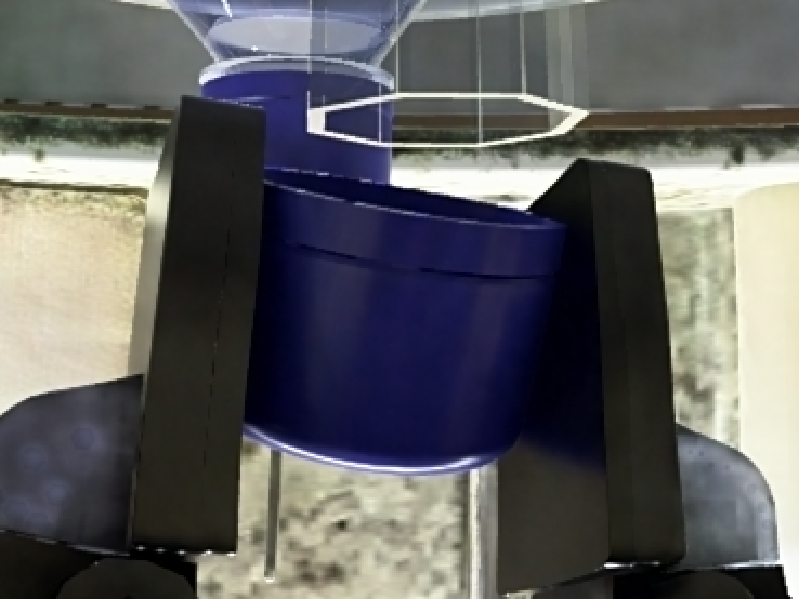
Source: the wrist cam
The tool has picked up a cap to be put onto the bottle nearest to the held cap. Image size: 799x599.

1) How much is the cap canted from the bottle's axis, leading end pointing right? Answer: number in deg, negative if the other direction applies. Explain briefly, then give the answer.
Leading end at (396, 196)
20 mm back along its center line: (357, 402)
If it were straight, that would be at (394, 412)
The difference has a component of 38.8 px left
At about 10.98 px/mm, that's 38.8 / 10.98 = 3.5 mm
Its rear end leans asin(3.5 / 20) = 10° that way, so its leading end points right
Final answer: 10
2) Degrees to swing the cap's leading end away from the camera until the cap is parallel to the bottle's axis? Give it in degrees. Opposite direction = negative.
11
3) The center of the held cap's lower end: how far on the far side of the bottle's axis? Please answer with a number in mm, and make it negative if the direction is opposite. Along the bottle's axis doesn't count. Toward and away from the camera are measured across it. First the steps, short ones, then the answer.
Leading end at (396, 196), bottle at (443, 123)
Gap along the axis ≈ 6.2 mm
Pushed straight on, it lands at (397, 130)
Its miss has a component of 7.1 px farther from the camera
Scale that way ≈ 2.05 px/mm
Offset = 7.1 / 2.05 = 3.5 mm
Final answer: 3.5
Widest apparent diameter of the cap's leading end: 344 px
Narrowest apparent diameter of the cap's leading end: 27 px
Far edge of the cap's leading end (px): (405, 186)
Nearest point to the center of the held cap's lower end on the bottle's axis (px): (444, 191)
